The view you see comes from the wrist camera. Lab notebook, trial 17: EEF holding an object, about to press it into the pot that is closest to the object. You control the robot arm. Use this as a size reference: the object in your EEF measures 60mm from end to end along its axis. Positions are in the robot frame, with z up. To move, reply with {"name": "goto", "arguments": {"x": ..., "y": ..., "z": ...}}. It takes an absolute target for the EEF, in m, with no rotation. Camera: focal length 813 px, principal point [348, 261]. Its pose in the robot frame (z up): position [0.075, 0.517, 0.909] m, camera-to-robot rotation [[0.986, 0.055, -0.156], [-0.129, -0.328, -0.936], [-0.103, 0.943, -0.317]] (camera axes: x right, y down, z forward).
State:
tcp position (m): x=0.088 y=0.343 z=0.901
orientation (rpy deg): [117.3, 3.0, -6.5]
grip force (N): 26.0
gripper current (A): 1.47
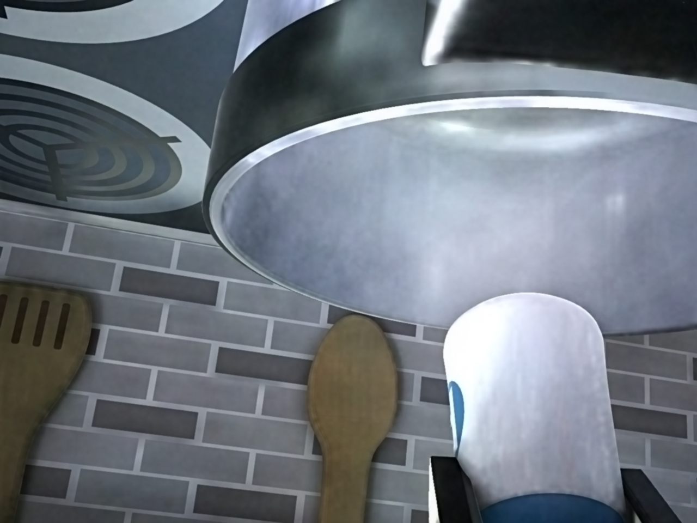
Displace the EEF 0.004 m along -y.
{"name": "goto", "arguments": {"x": 0.088, "y": 0.339, "z": 0.901}}
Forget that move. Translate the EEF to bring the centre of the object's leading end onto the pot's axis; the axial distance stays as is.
{"name": "goto", "arguments": {"x": 0.086, "y": 0.371, "z": 0.901}}
